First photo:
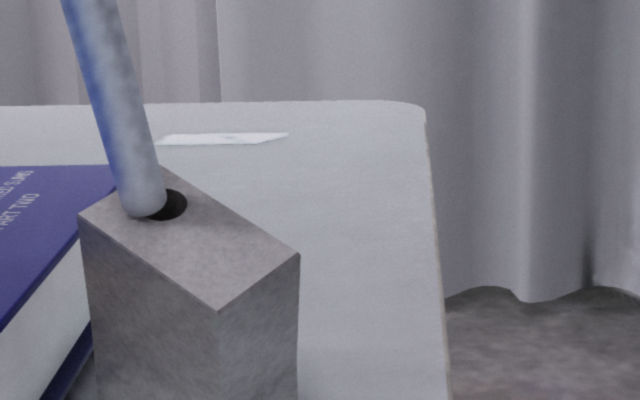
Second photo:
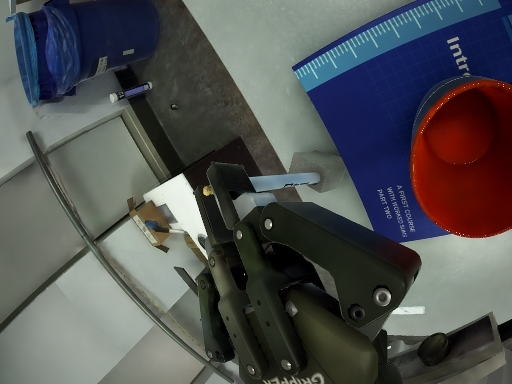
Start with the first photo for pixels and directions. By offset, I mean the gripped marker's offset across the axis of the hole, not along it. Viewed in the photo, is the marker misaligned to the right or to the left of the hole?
Left
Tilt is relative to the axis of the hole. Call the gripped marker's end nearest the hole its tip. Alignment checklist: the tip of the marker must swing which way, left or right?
left
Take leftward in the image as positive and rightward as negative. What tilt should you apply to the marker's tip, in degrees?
8°
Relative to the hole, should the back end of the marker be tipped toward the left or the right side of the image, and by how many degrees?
Toward the right side, 8 degrees
